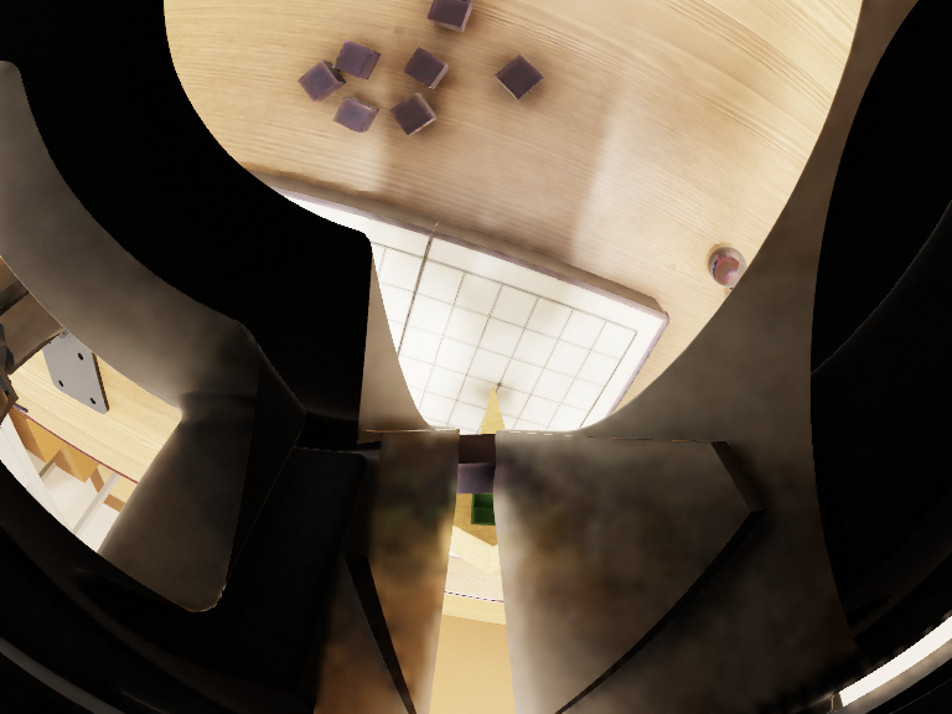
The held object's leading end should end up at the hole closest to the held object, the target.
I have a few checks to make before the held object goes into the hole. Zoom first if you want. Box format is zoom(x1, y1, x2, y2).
zoom(410, 410, 540, 540)
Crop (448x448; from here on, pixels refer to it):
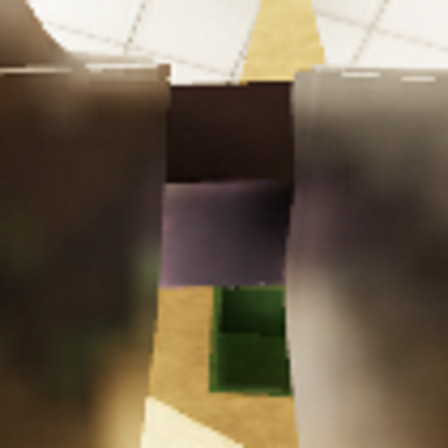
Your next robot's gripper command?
Twist the held object 7° clockwise, as seen from its tail end. Move the held object 6.2 mm right and 3.9 mm to the far side. Then guide it straight in.
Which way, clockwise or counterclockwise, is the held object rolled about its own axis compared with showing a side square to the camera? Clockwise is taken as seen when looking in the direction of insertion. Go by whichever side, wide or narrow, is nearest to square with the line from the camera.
counterclockwise
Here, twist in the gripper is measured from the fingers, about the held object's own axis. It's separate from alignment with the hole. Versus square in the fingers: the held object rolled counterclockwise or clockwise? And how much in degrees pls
6° counterclockwise
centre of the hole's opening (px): [286, 338]
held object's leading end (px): [219, 236]
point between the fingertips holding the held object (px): [220, 115]
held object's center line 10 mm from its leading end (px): [227, 141]
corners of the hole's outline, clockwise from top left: [220, 286], [351, 292], [355, 393], [216, 387]
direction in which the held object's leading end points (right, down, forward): [-0.06, 0.85, 0.52]
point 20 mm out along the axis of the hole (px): [307, 180]
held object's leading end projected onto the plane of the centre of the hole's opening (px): [209, 367]
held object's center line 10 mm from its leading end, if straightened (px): [225, 143]
